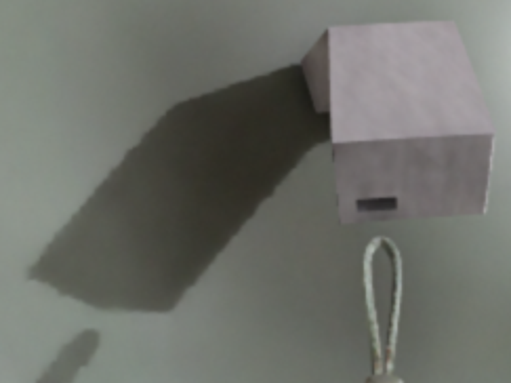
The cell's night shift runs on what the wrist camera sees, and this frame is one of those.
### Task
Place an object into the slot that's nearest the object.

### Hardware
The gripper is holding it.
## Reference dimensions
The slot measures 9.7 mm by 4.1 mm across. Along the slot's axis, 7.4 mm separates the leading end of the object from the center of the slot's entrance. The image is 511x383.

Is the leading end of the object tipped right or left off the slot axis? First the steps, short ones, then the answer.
Leading end at (381, 241)
30 mm back along its center line: (382, 346)
If it were straight, that would be at (393, 345)
The difference has a component of 10.5 px left
At about 4.82 px/mm, that's 10.5 / 4.82 = 2.2 mm
Its tail end leans asin(2.2 / 30) = 4° that way, so its leading end points right
Answer: right
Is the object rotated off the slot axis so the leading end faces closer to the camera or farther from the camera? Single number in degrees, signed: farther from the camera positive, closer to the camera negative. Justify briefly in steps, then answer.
If it were straight, the object would be seen about 46° from end-on
It's seen about 46° from end-on
Its tail end leans 46 - 46 = 0°
Answer: 0
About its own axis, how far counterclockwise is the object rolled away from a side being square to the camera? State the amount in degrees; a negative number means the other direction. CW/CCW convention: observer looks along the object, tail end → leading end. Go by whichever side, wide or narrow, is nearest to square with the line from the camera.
-11
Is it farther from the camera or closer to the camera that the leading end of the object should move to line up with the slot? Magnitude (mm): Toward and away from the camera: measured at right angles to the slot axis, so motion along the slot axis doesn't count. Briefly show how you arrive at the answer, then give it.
Leading end at (381, 241), slot at (376, 204)
Gap along the axis ≈ 7.4 mm
Pushed straight in, it lands at (379, 219)
Its miss has a component of 15.4 px farther from the camera
Scale that way ≈ 2.97 px/mm
Offset = 15.4 / 2.97 = 5.2 mm
Answer: 5.2 mm closer
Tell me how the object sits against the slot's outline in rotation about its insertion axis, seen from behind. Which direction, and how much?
Clockwise, 12 degrees
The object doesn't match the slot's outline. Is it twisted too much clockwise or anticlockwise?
clockwise
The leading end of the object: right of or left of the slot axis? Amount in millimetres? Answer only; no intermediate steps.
0.2 mm right
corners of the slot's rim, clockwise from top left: (356, 199), (396, 196), (396, 209), (356, 212)
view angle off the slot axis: 43°
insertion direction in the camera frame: [-0.08, -0.72, 0.69]
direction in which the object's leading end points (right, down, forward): [-0.01, -0.72, 0.69]
